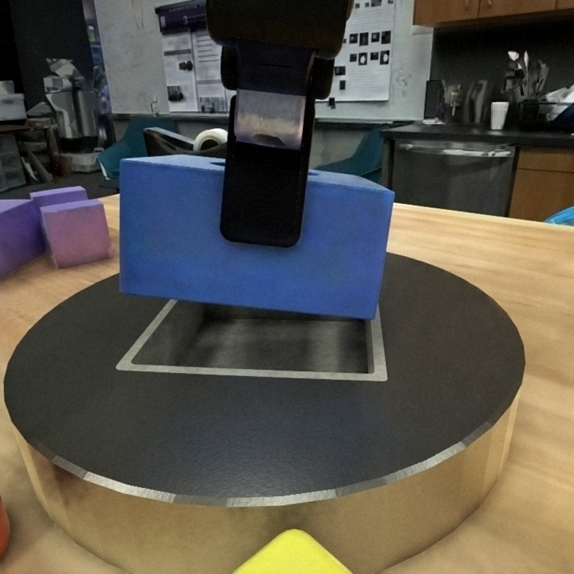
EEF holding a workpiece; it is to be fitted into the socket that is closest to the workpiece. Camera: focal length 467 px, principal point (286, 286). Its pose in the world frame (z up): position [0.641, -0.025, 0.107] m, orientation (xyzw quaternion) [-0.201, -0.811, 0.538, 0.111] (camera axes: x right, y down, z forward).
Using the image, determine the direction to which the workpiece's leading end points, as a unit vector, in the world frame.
[0.18, 0.04, -0.98]
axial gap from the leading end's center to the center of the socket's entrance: 15.3 mm
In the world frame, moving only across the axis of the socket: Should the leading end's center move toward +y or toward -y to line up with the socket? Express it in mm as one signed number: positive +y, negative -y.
3.0
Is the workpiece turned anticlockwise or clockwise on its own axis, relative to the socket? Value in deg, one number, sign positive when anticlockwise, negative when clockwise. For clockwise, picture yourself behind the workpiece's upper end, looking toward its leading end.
6.6
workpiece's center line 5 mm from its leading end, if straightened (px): (255, 261)
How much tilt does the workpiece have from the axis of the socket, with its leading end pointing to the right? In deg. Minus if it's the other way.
-8.7
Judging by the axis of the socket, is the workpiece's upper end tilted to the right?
yes
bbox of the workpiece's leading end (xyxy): [116, 242, 376, 321]
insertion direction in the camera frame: [0.04, 0.92, 0.40]
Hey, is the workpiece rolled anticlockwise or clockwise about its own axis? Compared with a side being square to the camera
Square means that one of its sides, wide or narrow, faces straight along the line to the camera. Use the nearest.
clockwise
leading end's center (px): (255, 274)
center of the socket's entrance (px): (267, 312)
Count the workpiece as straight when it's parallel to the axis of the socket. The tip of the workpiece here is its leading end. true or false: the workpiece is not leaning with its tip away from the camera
true
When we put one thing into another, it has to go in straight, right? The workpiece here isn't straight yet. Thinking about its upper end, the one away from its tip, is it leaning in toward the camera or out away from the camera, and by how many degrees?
Out away from the camera, 6.1 degrees.
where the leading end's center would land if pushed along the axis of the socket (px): (258, 311)
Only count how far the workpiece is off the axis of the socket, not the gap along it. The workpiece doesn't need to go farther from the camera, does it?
No, it doesn't.
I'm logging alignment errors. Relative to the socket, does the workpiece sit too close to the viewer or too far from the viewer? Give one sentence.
It sits too far from the viewer.
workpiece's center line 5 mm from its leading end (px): (257, 260)
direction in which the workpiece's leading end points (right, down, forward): [-0.11, 0.95, 0.29]
